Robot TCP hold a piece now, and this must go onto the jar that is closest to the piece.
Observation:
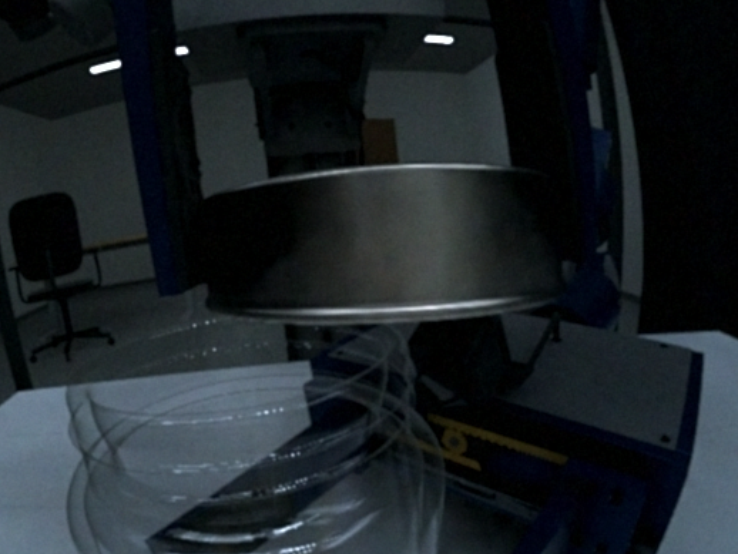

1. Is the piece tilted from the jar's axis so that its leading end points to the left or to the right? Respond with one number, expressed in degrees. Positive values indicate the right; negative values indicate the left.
1

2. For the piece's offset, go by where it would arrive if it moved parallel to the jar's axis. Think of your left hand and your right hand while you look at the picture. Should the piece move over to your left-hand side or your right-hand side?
It should move over to the left-hand side.

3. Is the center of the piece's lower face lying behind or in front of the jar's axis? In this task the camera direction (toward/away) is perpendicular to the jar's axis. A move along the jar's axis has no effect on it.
behind

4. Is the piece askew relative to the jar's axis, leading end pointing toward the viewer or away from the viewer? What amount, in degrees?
toward, 1°

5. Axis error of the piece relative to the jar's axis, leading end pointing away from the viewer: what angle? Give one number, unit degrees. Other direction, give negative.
-1

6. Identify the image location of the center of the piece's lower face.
(385, 284)

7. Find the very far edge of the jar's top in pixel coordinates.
(253, 309)

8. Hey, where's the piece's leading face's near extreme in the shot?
(431, 321)

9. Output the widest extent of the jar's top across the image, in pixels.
344 px

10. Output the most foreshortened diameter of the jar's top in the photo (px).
104 px

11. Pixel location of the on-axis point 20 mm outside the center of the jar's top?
(218, 232)

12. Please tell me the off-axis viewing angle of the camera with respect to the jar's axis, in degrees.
75°

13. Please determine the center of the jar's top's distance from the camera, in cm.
8.1 cm

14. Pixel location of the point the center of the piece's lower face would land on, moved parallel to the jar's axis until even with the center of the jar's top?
(386, 312)

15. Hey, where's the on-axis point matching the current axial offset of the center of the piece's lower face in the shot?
(229, 311)

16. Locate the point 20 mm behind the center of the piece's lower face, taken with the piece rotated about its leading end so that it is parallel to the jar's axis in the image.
(378, 187)
